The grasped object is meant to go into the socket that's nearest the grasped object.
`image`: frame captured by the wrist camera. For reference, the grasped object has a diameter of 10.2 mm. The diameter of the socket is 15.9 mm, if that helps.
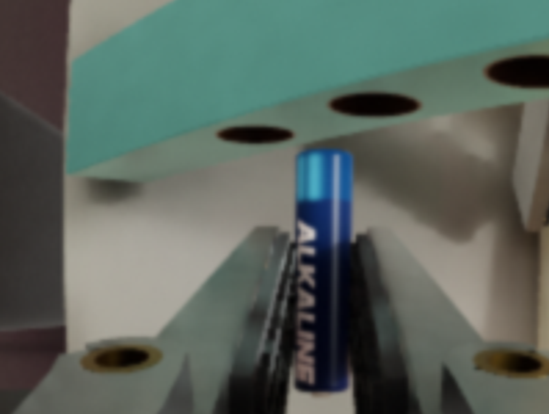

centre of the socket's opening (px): (374, 105)
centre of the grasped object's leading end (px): (324, 153)
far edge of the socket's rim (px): (373, 116)
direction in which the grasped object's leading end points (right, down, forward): [0.01, -0.99, -0.12]
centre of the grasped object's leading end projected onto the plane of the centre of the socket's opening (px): (324, 108)
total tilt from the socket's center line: 1°
